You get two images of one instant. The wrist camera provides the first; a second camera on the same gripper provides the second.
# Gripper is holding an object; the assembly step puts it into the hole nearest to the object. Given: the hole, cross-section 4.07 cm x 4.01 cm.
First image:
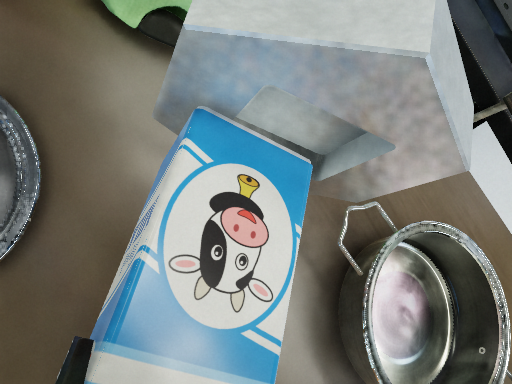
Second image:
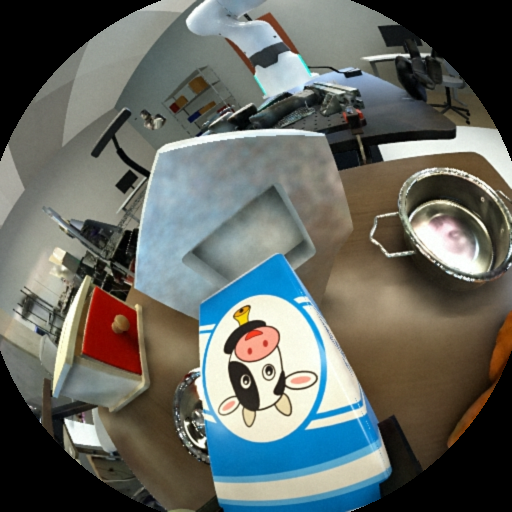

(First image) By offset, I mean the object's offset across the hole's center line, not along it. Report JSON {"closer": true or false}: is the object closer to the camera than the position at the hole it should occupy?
{"closer": false}
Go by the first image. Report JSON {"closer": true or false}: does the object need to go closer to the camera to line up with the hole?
{"closer": true}
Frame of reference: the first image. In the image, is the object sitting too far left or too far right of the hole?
Left
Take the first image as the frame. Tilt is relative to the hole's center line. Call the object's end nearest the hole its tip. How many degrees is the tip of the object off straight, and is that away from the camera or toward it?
10°, away from the camera
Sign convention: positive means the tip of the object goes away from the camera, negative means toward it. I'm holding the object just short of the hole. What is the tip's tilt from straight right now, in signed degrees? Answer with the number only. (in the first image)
10
